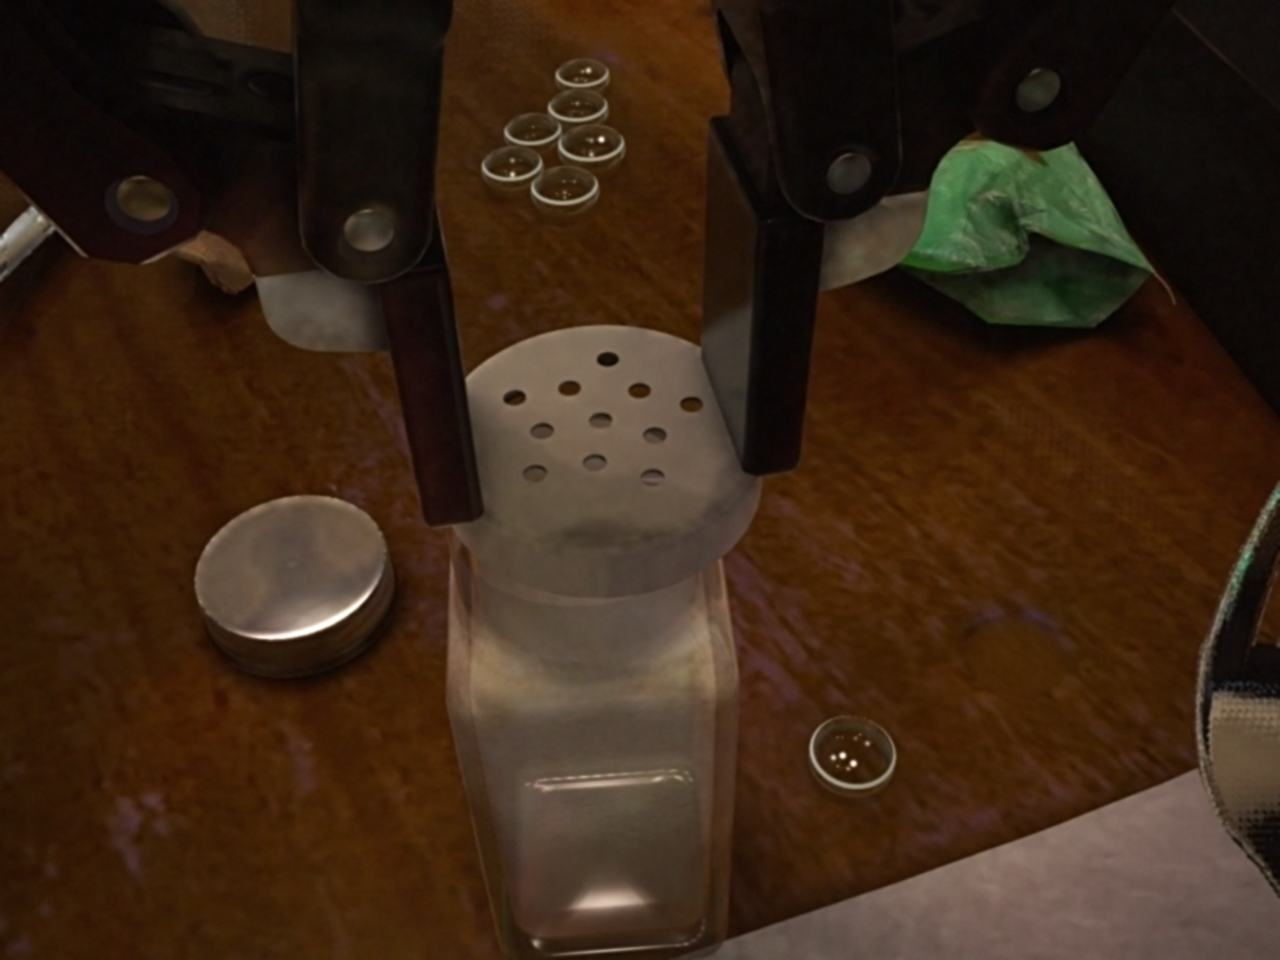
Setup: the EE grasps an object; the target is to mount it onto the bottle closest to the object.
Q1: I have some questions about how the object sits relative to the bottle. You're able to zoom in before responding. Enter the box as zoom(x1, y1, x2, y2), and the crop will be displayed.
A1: zoom(380, 190, 1040, 850)
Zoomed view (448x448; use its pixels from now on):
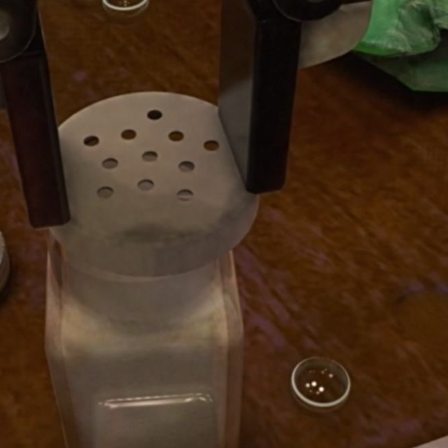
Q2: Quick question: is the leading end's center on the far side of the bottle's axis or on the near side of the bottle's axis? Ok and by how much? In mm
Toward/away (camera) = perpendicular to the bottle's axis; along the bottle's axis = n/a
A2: near side, 7 mm
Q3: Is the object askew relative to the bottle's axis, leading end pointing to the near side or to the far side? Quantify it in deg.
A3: 0 deg
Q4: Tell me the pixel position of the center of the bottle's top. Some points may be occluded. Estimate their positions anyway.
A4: (136, 209)
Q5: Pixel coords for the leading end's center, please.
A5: (151, 194)
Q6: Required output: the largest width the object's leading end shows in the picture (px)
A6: 216 px
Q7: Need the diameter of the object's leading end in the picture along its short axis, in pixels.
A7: 154 px
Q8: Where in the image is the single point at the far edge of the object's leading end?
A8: (145, 123)
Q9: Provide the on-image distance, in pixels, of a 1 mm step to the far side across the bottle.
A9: 3.6
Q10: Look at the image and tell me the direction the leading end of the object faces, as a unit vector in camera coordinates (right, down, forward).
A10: [0.01, 0.70, 0.71]
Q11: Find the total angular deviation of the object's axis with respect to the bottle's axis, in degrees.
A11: 1 deg
